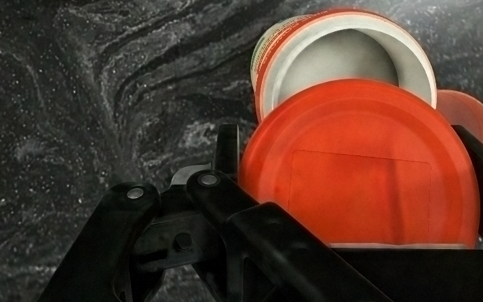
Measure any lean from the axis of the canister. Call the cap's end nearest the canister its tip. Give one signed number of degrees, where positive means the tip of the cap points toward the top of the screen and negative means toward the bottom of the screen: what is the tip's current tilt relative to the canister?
-15

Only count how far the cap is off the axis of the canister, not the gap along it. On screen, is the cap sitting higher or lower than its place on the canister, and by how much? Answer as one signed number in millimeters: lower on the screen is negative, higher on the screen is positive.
-23.4 mm

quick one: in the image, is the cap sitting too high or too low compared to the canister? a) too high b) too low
b

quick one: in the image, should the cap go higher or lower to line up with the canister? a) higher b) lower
a

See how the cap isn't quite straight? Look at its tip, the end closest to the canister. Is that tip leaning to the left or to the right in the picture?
Right

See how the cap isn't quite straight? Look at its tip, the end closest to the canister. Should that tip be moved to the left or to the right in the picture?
Left

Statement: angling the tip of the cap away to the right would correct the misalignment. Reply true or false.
false

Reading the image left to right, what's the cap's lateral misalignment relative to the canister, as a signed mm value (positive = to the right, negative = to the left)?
-9.6 mm

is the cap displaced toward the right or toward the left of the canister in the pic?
toward the left
